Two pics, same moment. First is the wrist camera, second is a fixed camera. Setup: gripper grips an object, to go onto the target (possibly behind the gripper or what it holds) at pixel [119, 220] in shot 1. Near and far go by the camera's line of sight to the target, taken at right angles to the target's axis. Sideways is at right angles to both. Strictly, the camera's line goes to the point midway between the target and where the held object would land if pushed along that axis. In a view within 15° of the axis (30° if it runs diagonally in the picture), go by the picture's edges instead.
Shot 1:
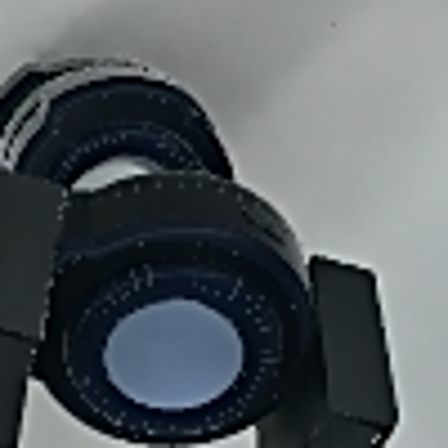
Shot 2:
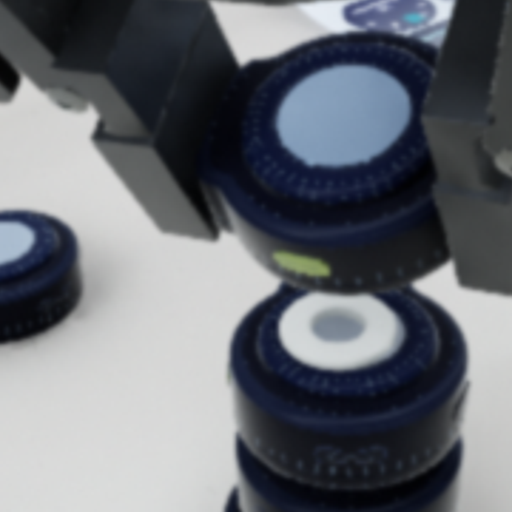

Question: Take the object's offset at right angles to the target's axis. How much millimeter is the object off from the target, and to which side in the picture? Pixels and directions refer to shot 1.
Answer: 1.2 mm to the right

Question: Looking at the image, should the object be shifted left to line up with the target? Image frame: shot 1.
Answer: Yes

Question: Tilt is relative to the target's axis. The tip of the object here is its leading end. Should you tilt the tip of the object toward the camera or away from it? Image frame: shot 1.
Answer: away

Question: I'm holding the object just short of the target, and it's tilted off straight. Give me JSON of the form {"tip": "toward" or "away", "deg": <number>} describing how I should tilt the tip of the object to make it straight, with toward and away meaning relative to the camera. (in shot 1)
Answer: {"tip": "away", "deg": 14.2}

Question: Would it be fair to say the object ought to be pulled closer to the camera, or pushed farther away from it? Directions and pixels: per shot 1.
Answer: pulled

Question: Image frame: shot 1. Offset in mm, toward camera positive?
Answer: -2.1 mm

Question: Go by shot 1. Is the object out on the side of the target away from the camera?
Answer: Yes

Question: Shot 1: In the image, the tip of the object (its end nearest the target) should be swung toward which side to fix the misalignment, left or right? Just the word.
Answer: left
